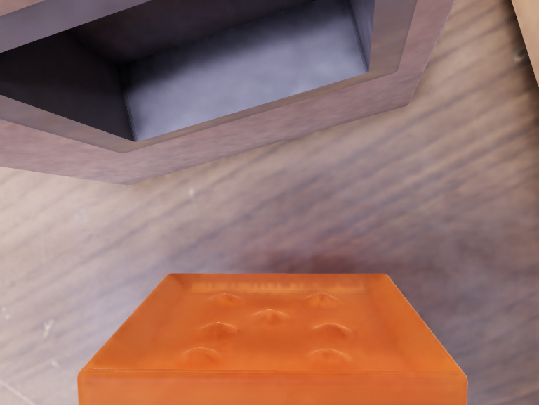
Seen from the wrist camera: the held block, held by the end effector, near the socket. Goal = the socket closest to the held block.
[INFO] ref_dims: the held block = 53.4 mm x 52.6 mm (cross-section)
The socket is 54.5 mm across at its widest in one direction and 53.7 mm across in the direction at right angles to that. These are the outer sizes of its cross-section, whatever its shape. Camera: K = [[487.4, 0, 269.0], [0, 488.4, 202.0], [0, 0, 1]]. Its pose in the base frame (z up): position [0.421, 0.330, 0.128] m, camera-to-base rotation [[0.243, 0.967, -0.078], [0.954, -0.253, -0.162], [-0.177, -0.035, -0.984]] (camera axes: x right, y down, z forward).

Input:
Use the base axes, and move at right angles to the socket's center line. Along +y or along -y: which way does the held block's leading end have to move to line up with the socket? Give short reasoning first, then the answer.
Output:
Move right ≈ -0.6 mm, along [0.00, 0.98, -0.21]
Move farther from the camera ≈ -13.1 mm, along [0.00, -0.21, -0.98]
y: -0.6 × 0.98 + -13.1 × -0.21 = 2.2 mm
So: +y
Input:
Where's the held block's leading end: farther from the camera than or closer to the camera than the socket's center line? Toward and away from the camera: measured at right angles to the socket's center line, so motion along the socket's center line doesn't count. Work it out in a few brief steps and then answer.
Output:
Leading end at (274, 308), socket at (212, 72)
Gap along the axis ≈ 41.9 mm
Pushed straight in, it lands at (221, 95)
Its miss has a component of 24.3 px farther from the camera
Scale that way ≈ 1.86 px/mm
Offset = 24.3 / 1.86 = 13.1 mm
So: farther
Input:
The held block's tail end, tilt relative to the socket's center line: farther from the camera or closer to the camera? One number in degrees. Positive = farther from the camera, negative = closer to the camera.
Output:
12
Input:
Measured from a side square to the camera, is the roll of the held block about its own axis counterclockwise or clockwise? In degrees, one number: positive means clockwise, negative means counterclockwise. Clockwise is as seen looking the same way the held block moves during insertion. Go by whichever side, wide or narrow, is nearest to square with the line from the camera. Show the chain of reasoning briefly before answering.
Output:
Across its leading end, its midline runs from (133, 307) to (417, 309)
Square to the camera, that would run from (132, 308) to (416, 307)
So it's rolled about 1° counterclockwise
So: -1
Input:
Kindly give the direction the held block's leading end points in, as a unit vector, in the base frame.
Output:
[-0.95, 0.26, 0.15]
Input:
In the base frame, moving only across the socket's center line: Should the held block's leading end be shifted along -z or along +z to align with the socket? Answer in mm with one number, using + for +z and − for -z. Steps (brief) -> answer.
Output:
Move right ≈ -0.6 mm, along [0.00, 0.98, -0.21]
Move farther from the camera ≈ -13.1 mm, along [0.00, -0.21, -0.98]
z: -0.6 × -0.21 + -13.1 × -0.98 = 13.0 mm
So: 13.0
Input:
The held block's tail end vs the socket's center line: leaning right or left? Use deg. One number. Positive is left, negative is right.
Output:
13
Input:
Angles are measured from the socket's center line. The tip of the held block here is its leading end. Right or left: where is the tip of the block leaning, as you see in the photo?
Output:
right
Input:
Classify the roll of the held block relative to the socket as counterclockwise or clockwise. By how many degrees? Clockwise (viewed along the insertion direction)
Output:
clockwise, 7 deg
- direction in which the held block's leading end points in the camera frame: [-0.01, -0.99, -0.12]
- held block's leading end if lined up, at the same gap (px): (273, 319)
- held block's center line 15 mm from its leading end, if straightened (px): (293, 388)
